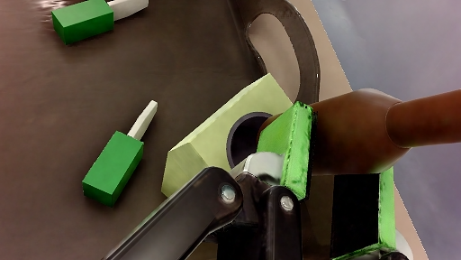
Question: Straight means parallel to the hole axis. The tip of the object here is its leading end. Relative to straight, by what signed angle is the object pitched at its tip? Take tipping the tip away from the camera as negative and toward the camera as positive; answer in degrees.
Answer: -4.3°
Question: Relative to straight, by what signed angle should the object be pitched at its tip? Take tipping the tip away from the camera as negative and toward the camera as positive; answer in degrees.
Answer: +4.3°
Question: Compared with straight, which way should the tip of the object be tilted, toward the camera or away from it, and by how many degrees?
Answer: Toward the camera, 4.3°
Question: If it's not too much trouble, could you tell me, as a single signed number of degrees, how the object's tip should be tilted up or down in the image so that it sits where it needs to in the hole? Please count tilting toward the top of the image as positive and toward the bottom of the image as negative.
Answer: -3.8°
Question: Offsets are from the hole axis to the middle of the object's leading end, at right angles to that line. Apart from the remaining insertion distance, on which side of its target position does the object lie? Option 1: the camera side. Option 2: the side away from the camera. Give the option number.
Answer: 2
